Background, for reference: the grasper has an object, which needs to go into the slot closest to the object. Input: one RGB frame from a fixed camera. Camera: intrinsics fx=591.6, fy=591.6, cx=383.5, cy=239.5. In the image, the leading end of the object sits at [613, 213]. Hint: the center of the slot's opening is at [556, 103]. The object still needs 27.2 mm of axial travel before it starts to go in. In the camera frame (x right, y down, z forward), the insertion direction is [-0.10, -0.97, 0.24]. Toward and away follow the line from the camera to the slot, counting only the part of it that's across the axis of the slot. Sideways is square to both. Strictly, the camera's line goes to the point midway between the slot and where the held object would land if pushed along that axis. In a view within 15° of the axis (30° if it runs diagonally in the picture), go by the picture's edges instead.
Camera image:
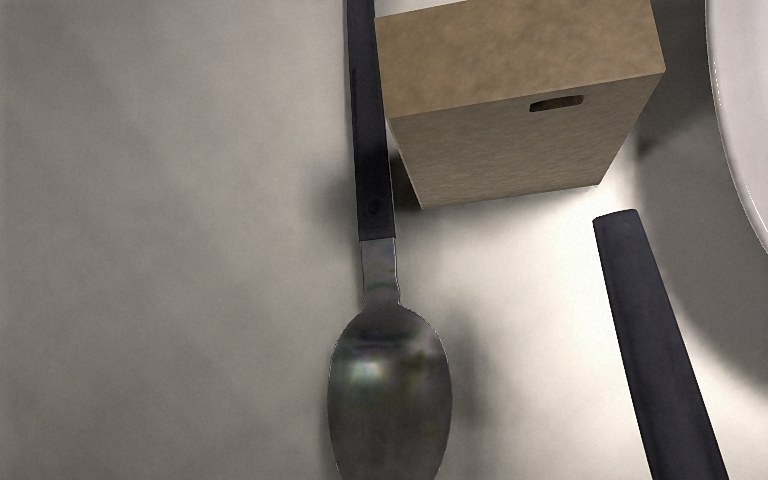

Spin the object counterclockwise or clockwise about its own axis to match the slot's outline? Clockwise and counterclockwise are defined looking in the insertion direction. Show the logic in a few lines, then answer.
Across its leading end, its midline runs from [590, 218] to [636, 207]
Matched to the slot, that would run from [591, 216] to [635, 209]
So it's rolled about 12° counterclockwise
Final answer: Clockwise
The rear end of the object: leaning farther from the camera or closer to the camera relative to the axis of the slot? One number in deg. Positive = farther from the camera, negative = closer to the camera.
-10
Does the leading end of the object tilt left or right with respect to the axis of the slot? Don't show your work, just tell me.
Left
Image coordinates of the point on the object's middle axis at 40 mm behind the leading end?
[669, 411]
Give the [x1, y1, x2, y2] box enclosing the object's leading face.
[590, 205, 636, 221]
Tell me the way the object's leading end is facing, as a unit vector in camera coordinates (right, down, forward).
[-0.09, -0.91, 0.41]
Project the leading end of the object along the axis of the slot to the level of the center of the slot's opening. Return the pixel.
[589, 93]
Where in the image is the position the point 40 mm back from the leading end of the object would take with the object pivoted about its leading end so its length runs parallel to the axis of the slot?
[653, 413]
